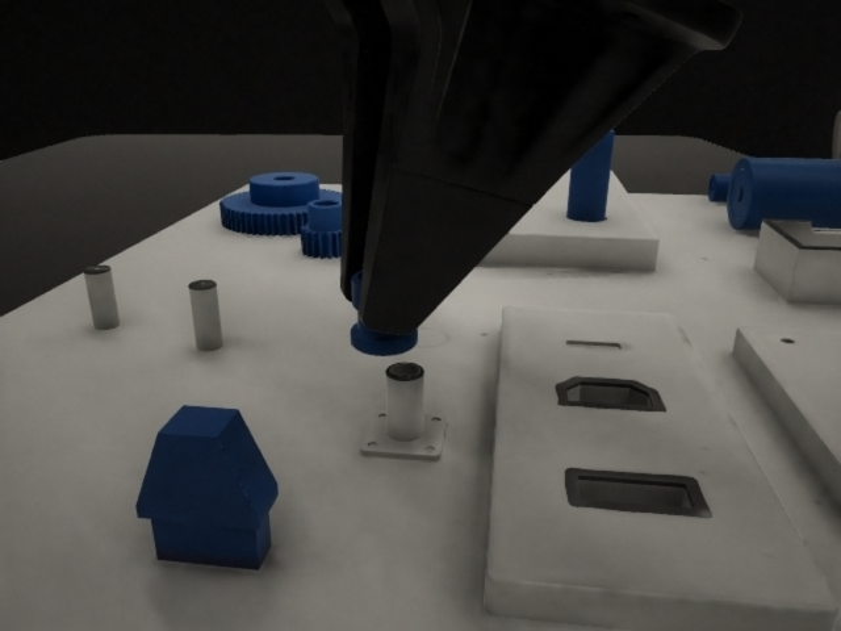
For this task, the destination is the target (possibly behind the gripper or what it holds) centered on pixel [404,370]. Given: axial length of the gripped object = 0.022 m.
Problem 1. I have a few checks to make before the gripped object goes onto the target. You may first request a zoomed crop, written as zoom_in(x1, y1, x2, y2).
zoom_in(310, 270, 450, 410)
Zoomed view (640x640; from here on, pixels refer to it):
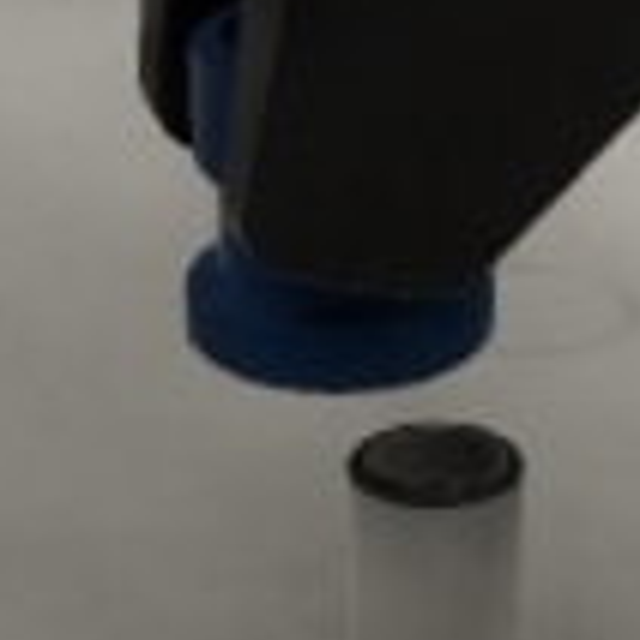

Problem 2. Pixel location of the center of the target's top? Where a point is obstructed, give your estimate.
(435, 457)

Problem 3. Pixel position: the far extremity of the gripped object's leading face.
(342, 274)

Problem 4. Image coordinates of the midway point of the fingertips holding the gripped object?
(320, 225)

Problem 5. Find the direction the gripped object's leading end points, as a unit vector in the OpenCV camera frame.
[-0.01, 0.93, 0.37]

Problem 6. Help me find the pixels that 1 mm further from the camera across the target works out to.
9.3

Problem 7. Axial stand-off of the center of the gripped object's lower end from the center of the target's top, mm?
5.6 mm

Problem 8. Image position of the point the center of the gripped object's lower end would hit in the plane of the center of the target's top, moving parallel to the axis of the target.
(342, 440)

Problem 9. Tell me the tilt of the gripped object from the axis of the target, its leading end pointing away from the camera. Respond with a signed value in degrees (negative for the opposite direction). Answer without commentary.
0

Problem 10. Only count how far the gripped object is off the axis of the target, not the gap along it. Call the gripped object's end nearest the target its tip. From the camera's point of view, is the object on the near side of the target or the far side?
The far side.

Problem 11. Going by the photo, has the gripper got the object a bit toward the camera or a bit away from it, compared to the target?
A bit away from the camera, 2.0 mm.
